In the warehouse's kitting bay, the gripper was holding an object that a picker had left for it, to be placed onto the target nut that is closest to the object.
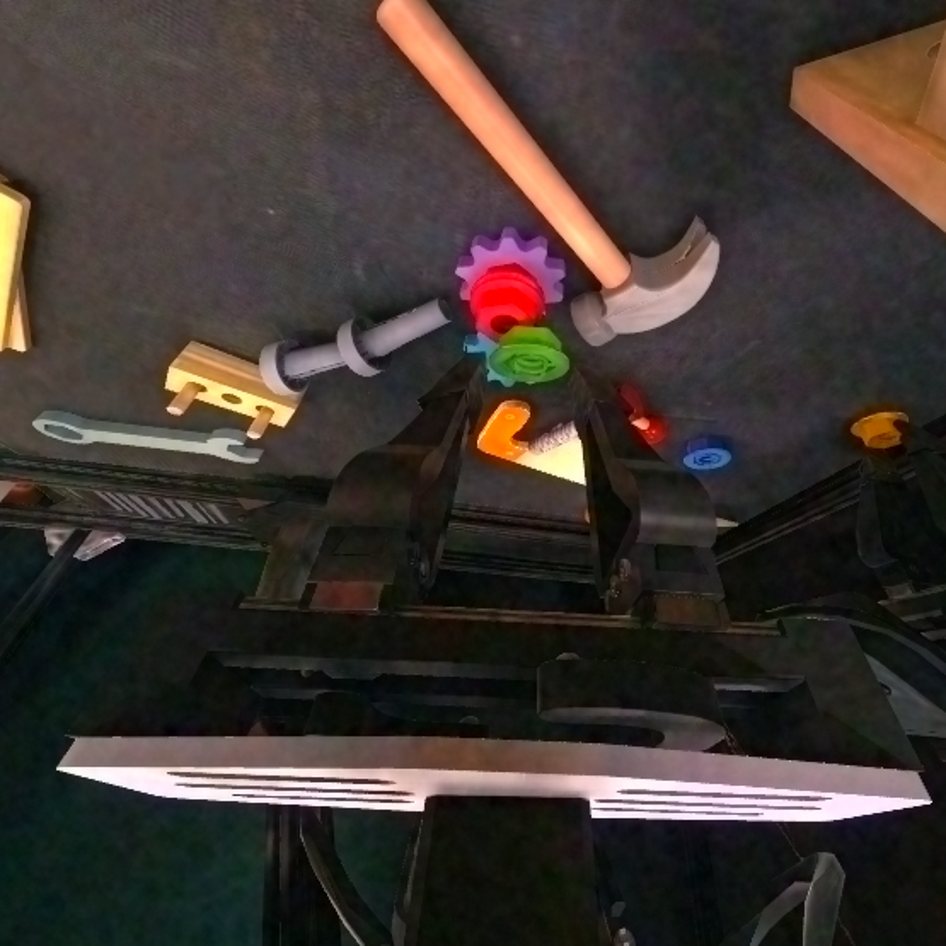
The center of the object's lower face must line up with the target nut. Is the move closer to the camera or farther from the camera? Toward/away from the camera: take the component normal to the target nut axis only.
closer

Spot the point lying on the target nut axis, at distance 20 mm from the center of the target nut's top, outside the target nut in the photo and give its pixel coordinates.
(500, 360)

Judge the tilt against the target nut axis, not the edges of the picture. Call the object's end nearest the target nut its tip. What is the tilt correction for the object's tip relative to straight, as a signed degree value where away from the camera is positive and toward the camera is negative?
+11.5°

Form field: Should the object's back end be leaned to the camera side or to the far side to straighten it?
The back end should be leaned 11.5° to the camera side.

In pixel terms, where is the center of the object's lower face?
(530, 340)

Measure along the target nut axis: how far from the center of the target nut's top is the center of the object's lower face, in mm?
4.1 mm

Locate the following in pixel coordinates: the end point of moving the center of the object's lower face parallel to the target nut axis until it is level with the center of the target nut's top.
(530, 333)

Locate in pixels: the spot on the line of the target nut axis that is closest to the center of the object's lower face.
(503, 332)

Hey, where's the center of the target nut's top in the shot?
(504, 325)
